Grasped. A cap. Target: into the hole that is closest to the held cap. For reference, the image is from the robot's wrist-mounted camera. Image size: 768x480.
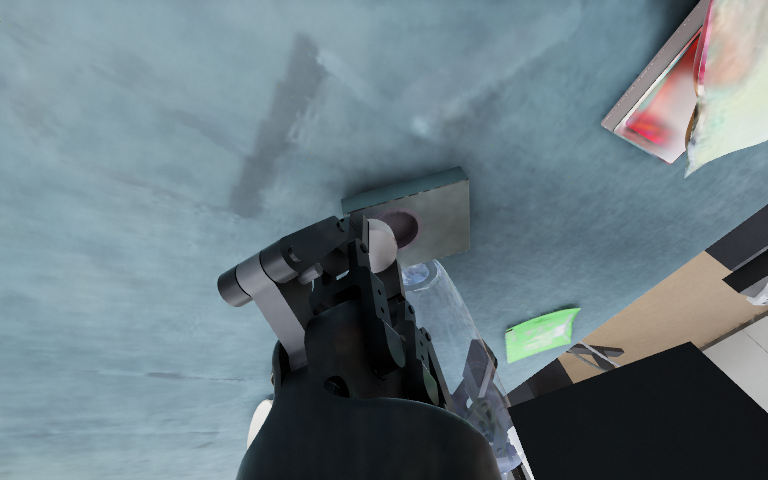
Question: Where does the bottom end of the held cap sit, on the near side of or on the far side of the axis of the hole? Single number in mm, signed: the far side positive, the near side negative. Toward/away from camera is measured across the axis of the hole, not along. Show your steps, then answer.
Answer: Leading end at [369, 240], hole at [393, 231]
Gap along the axis ≈ 15.3 mm
Pushed straight in, it lands at [366, 225]
Its miss has a component of 13.7 px to the near side
Scale that way ≈ 1.07 px/mm
Offset = 13.7 / 1.07 = 12.8 mm
Answer: -12.8
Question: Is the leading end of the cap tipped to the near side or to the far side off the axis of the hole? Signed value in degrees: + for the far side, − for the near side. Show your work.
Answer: If it were straight, the cap would be seen about 43° from end-on
It's seen about 28° from end-on
Its back end leans 43 - 28 = 15° to the near side, so its leading end points to the far side
Answer: 15
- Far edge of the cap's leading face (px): [375, 260]
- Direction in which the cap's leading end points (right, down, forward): [-0.14, -0.46, 0.87]
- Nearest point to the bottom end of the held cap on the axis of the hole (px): [398, 246]
